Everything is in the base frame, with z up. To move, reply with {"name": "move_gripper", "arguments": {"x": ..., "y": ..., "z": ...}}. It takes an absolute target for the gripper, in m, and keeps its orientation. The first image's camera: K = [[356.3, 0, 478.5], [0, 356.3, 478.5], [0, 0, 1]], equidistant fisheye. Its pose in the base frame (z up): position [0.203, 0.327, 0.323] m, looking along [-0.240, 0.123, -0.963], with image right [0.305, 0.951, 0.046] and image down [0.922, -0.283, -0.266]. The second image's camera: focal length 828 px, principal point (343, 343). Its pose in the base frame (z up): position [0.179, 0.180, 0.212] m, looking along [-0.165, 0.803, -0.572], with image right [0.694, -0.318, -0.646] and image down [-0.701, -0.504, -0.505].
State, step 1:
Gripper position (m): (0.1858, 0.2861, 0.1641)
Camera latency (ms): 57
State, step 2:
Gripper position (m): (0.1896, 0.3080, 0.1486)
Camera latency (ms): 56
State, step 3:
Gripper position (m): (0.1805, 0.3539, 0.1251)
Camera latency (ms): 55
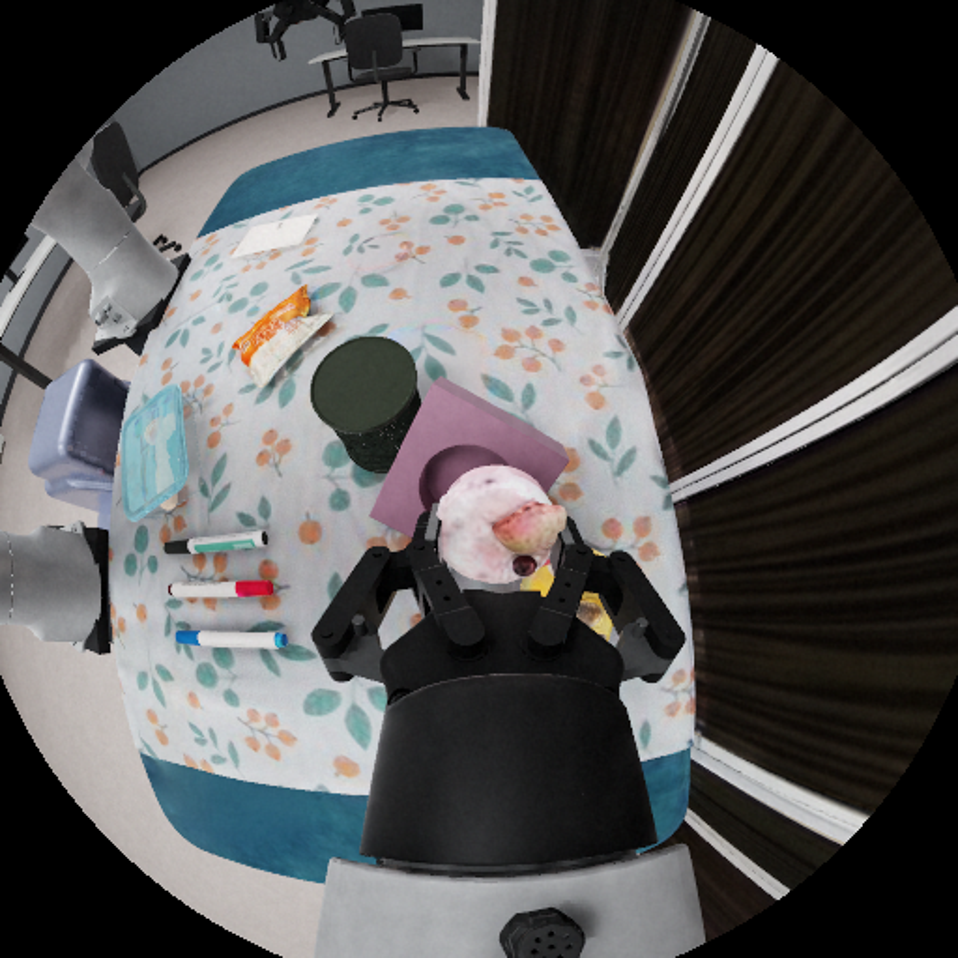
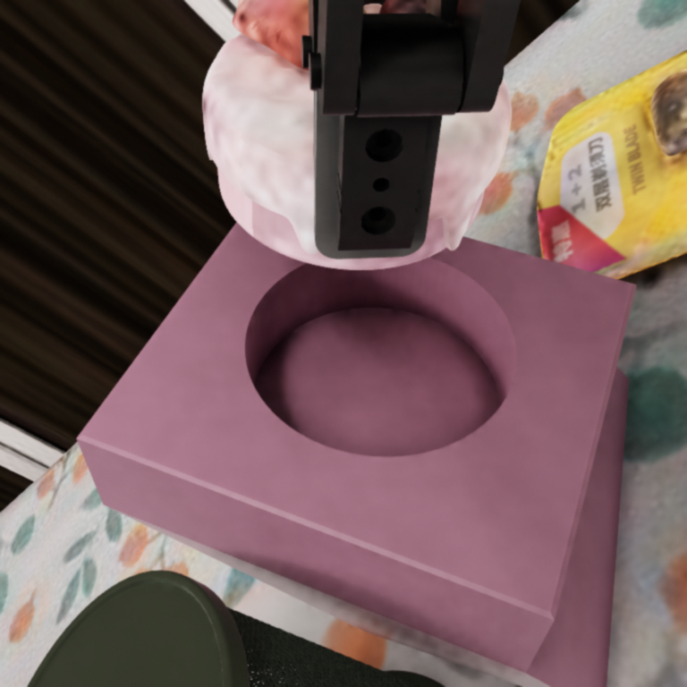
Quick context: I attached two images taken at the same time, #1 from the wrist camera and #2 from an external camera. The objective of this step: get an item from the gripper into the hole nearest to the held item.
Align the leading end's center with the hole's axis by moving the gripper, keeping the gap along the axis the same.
{"name": "move_gripper", "arguments": {"x": 0.1781, "y": 0.3341, "z": 0.1193}}

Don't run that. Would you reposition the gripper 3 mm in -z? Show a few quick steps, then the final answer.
Now at (0.1805, 0.3539, 0.1251)
Move by (0.0000, 0.0000, -0.0030)
x: 0.1805 + 0.0000 = 0.1805
y: 0.3539 + 0.0000 = 0.3539
z: 0.1251 - 0.0030 = 0.1221
So: {"name": "move_gripper", "arguments": {"x": 0.1805, "y": 0.3539, "z": 0.1221}}
